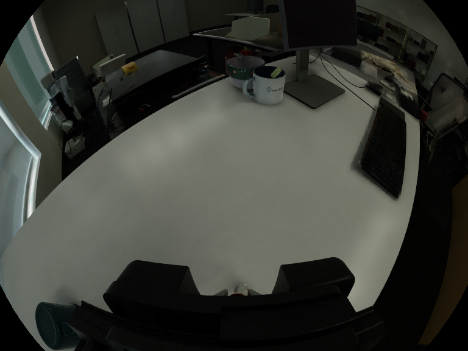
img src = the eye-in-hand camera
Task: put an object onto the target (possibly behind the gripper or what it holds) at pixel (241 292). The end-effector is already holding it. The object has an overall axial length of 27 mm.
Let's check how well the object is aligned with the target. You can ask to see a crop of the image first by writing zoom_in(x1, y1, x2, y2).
zoom_in(190, 250, 290, 350)
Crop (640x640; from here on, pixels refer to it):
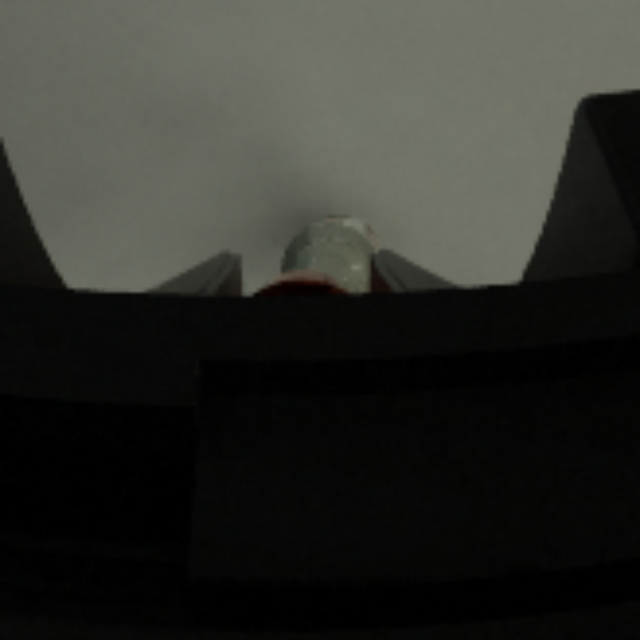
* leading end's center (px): (306, 317)
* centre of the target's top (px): (327, 275)
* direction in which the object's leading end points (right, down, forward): [0.08, 0.46, 0.88]
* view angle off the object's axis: 13°
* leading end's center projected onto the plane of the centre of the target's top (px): (309, 303)

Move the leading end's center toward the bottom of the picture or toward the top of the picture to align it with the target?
up

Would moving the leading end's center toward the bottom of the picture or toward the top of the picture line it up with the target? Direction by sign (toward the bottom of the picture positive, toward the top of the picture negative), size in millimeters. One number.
-5

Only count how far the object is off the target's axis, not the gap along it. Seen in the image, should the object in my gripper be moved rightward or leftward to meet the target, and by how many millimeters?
Rightward, 3 mm

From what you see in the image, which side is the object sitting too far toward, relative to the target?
The left
